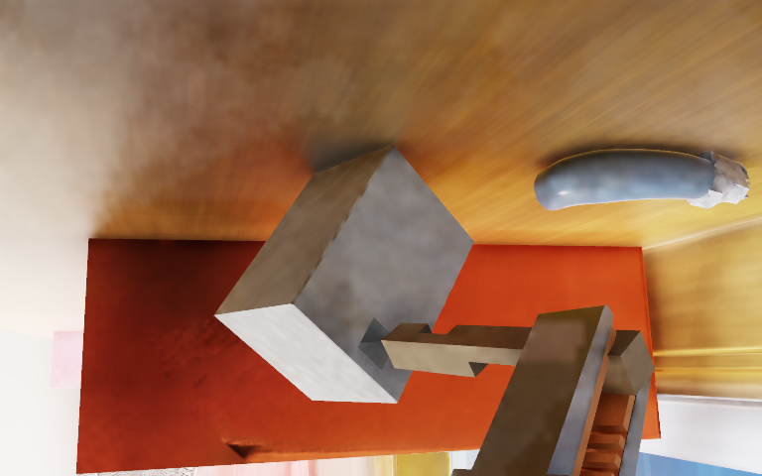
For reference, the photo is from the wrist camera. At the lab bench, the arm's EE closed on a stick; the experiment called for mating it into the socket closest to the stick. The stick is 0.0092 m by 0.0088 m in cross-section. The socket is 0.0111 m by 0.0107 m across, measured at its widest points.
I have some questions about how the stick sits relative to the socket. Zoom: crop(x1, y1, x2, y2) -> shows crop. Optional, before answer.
crop(300, 260, 480, 440)
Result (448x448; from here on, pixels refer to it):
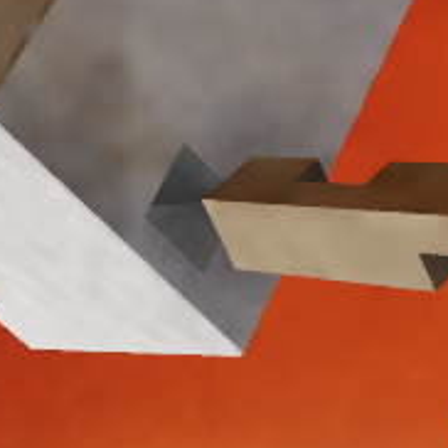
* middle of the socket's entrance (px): (194, 208)
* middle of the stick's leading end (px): (244, 212)
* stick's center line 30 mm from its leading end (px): (439, 226)
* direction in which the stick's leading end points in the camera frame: [-0.62, 0.08, 0.78]
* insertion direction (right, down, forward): [-0.67, 0.16, 0.73]

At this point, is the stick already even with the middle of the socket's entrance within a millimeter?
no
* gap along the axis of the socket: 8.7 mm
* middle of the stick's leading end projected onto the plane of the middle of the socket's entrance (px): (193, 215)

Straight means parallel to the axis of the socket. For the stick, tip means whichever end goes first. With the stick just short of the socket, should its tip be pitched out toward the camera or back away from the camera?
Out toward the camera

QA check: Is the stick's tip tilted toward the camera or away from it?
The tip is tilted 3° away from the camera.

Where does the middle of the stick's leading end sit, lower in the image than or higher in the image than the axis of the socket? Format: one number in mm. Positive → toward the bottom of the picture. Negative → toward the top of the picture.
0.8

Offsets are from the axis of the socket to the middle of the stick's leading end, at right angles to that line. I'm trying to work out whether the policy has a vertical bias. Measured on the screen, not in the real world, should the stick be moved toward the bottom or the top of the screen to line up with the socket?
Top

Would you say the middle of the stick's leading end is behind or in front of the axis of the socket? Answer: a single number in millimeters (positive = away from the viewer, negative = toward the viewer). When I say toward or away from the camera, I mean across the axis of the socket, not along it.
-0.2

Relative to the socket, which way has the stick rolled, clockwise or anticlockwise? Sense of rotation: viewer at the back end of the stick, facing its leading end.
clockwise
